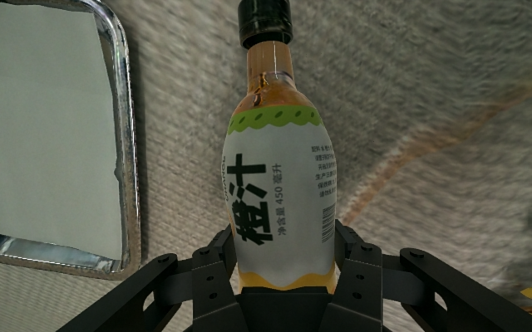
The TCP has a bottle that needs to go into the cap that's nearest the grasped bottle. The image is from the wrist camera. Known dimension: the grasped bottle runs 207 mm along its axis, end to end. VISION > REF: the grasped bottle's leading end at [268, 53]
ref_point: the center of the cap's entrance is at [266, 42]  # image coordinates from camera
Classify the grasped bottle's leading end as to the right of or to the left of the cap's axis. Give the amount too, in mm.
0.4 mm right
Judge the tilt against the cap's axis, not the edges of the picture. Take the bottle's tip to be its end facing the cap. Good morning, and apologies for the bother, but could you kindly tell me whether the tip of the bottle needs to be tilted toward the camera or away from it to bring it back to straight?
Toward
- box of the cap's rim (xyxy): [242, 31, 290, 50]
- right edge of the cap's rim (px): [290, 39]
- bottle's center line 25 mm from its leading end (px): [271, 95]
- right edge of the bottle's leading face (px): [289, 51]
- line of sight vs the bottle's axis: 63°
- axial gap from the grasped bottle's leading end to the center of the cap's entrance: 5.6 mm
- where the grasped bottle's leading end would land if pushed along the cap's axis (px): [267, 43]
